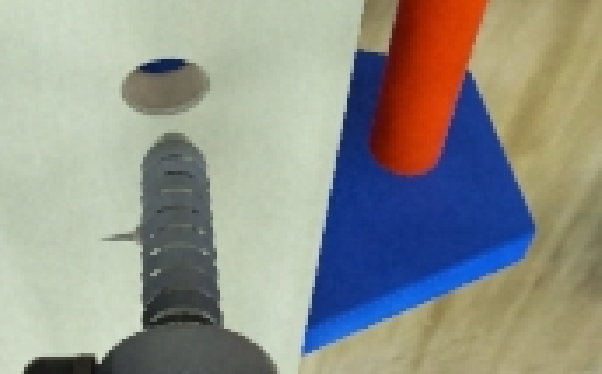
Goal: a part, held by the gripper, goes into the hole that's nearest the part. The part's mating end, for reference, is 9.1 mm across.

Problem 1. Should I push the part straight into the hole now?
No. Swing the part's back end 2.7° right and 17.1° away from the camera, pivoting on its leading end. Then push it straight in.
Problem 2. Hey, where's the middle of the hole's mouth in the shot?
[165, 88]
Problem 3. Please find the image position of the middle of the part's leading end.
[173, 148]
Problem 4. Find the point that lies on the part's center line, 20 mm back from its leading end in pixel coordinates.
[178, 245]
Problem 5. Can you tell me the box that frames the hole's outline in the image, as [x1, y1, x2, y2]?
[124, 61, 206, 114]
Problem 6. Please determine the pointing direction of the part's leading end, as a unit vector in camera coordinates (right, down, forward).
[0.02, -0.51, 0.86]
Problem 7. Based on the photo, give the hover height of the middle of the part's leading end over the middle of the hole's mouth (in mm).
11.3 mm
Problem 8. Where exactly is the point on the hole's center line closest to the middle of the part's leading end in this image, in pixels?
[173, 149]
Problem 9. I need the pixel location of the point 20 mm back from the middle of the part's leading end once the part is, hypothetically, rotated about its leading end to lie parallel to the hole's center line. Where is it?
[190, 274]
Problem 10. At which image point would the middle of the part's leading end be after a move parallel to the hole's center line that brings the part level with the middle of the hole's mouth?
[165, 87]
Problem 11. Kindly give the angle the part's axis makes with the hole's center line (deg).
17.3°
